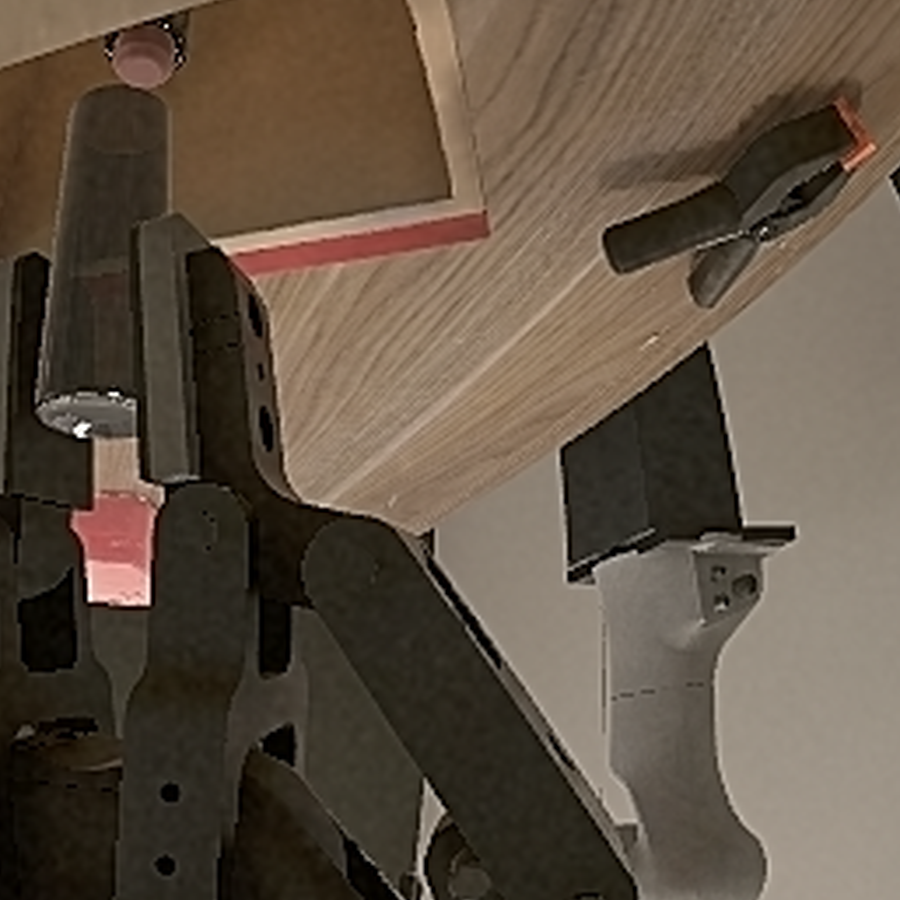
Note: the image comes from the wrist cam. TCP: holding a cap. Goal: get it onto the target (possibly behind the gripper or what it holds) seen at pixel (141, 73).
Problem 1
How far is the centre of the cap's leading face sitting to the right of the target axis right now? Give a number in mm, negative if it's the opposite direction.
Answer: -2.0

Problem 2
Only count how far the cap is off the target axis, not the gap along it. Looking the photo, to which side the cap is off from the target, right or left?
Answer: Left
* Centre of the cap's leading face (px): (121, 121)
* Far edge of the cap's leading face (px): (115, 155)

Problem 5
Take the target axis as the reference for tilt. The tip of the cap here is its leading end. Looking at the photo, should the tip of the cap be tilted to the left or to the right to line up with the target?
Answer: To the right.

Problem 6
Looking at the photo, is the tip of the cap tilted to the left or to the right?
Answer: To the left.
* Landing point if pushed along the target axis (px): (128, 84)

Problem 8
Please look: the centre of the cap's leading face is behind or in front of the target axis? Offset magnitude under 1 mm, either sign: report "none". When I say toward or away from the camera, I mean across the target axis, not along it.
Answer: Behind

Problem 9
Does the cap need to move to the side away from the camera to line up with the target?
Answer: No
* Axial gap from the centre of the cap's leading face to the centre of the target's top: 9.8 mm
